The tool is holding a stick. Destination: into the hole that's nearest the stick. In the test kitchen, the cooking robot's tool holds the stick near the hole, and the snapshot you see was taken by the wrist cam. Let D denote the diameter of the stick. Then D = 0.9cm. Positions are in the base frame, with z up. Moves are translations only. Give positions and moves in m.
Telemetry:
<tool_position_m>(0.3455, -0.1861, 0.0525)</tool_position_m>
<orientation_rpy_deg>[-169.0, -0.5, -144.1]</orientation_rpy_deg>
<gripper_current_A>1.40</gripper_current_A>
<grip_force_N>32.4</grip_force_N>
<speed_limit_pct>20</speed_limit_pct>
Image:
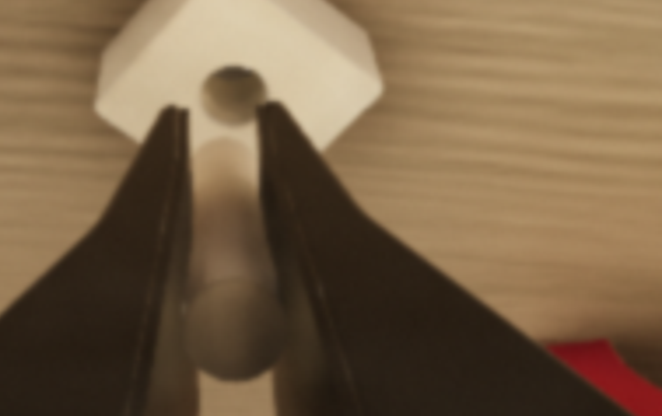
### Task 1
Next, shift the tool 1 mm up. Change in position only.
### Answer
(0.0000, 0.0000, 0.0010)
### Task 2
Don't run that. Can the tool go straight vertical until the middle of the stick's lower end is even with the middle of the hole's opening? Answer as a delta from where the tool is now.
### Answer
(0.0000, 0.0000, -0.0172)
